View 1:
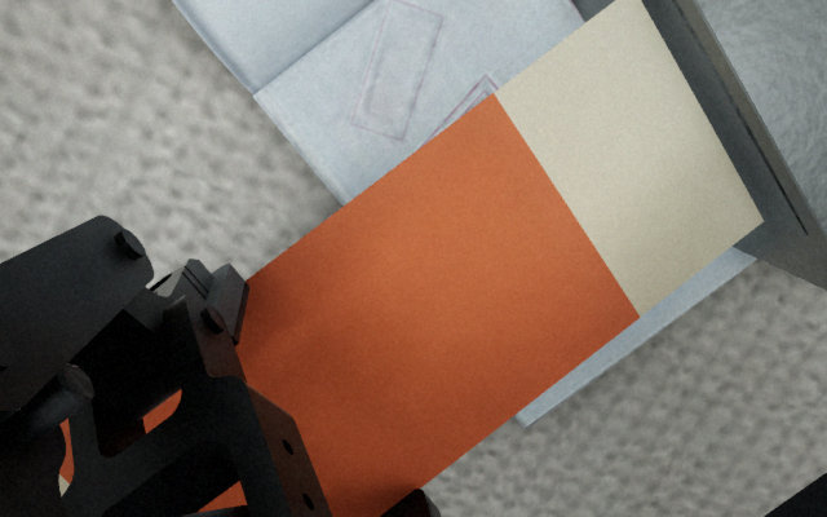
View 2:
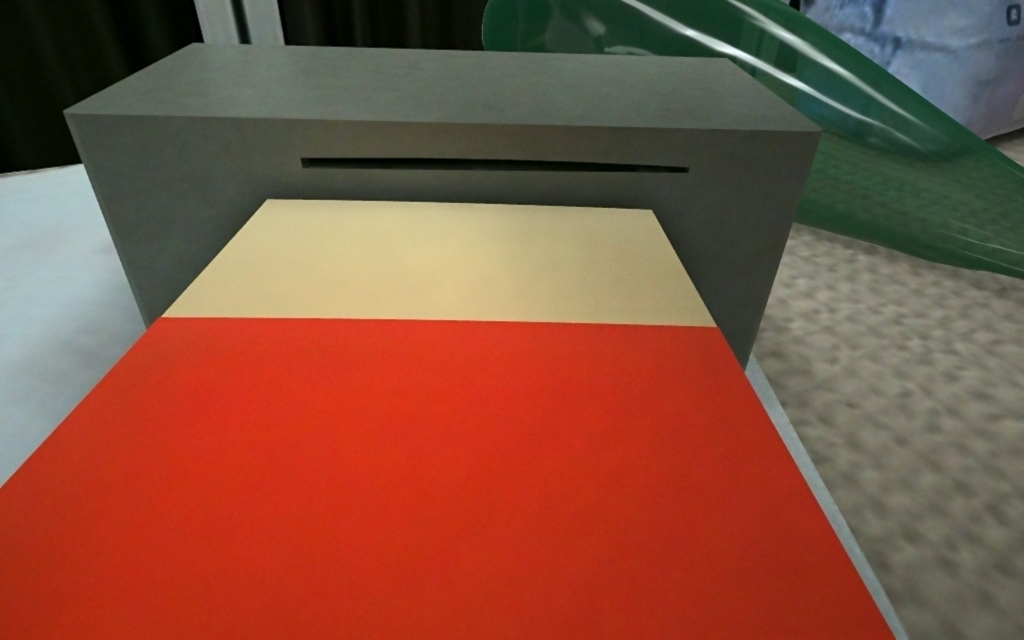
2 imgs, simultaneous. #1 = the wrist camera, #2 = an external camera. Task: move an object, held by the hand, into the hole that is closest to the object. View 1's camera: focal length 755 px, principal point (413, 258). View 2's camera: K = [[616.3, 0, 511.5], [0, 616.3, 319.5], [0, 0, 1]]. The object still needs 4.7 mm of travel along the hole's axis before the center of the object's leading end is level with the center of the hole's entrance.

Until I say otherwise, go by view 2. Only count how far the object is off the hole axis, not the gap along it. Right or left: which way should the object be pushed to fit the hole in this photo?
It should be pushed to the right.
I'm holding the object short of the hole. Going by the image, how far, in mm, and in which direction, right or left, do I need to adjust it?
6.0 mm, right
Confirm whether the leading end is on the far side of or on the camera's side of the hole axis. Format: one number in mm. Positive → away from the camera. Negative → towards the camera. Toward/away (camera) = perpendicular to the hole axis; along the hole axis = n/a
6.0
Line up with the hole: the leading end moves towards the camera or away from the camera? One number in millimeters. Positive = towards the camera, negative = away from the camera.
6.0
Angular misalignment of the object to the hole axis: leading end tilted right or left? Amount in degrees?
1° right
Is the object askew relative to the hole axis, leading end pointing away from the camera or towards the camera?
Away
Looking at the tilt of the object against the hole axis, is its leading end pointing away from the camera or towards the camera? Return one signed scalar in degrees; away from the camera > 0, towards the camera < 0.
4
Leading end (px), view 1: (702, 110)
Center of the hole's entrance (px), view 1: (744, 122)
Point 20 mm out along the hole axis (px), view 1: (674, 174)
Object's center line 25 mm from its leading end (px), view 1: (619, 174)
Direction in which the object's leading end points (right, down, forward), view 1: [0.79, -0.61, 0.02]
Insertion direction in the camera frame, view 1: [0.80, -0.60, -0.05]
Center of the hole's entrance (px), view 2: (497, 164)
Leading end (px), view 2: (461, 205)
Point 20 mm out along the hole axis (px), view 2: (497, 213)
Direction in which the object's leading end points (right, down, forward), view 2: [-0.01, -0.52, 0.86]
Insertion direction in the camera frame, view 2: [-0.02, -0.58, 0.82]
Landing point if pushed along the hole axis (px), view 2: (462, 194)
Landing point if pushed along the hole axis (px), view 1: (718, 98)
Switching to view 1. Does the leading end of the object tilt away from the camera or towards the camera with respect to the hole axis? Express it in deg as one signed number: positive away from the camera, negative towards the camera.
4
